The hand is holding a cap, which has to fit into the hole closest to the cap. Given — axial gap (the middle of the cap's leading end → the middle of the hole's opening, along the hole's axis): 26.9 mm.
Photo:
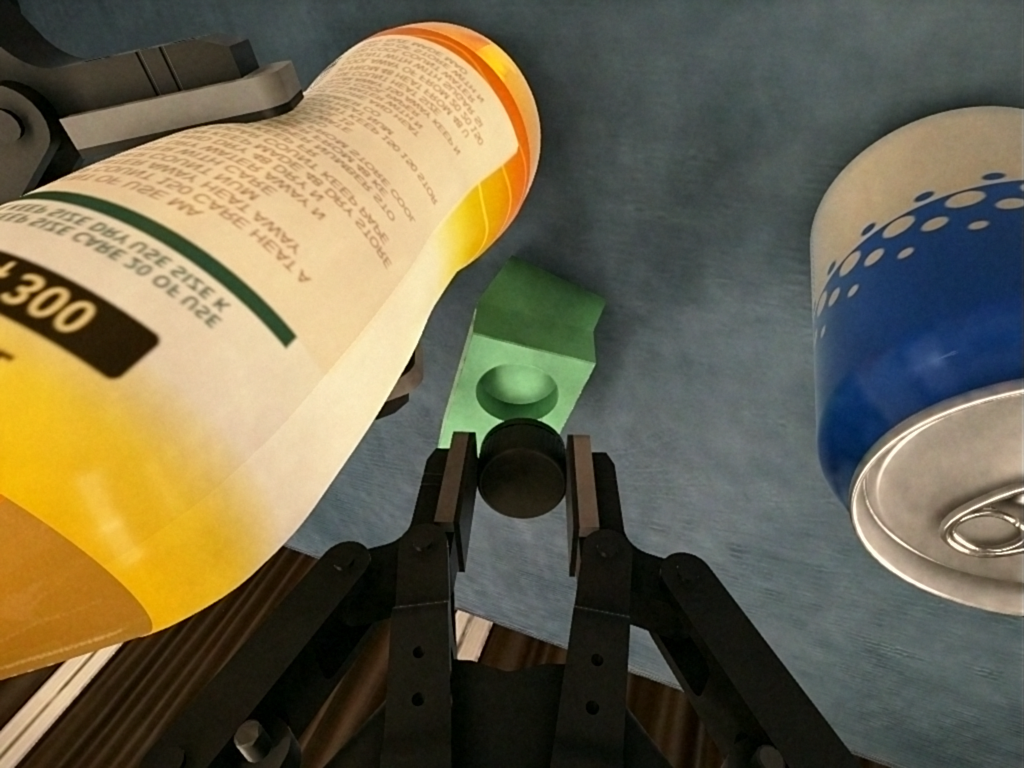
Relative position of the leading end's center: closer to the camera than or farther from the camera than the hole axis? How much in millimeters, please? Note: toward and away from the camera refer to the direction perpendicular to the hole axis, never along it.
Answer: 1.5 mm farther

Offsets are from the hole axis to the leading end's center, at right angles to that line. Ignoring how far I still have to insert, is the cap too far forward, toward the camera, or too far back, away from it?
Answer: It's too far back.

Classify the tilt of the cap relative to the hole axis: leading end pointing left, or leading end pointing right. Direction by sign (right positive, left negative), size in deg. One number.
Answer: -1

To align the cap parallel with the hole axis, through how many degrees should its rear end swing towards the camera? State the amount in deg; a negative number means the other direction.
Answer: -15

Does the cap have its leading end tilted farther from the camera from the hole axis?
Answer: yes
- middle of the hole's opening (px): (517, 394)
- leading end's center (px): (522, 453)
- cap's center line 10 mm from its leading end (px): (522, 471)
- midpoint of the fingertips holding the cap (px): (520, 468)
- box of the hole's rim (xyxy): [475, 363, 558, 422]
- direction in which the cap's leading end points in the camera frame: [0.02, -0.47, 0.88]
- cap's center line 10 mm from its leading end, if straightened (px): (521, 477)
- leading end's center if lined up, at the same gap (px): (513, 450)
